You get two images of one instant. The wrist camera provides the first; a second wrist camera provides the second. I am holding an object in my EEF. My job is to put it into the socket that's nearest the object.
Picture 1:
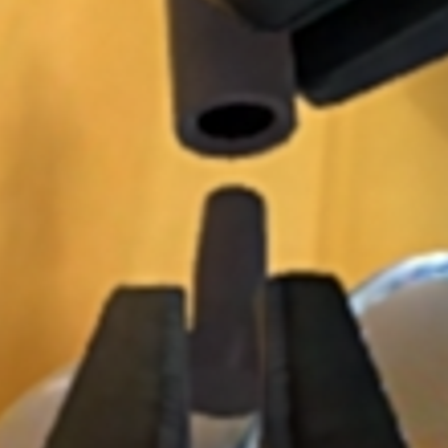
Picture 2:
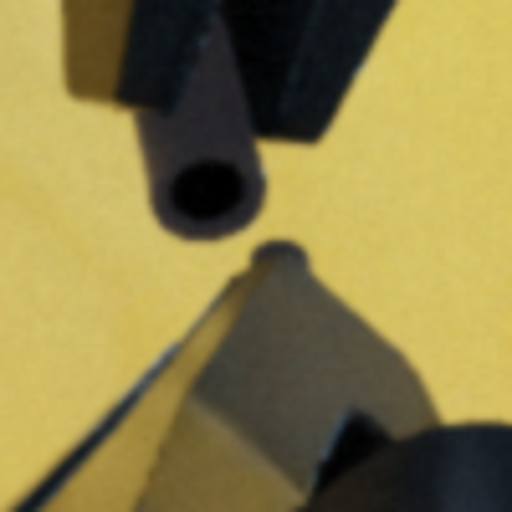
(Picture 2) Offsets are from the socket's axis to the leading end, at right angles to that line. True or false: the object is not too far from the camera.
False
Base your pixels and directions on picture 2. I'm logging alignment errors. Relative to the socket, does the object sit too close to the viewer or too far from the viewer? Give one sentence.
It sits too far from the viewer.
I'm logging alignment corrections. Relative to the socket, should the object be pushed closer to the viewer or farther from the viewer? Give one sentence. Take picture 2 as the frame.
It should be pushed closer to the viewer.
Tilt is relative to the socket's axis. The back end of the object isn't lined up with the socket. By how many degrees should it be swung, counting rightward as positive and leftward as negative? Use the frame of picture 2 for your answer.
+10°
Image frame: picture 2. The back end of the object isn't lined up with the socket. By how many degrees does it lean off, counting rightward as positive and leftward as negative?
-10°
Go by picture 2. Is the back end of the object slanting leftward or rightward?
It slants leftward.
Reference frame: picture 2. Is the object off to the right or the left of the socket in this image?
The right
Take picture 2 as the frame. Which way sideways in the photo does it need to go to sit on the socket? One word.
left
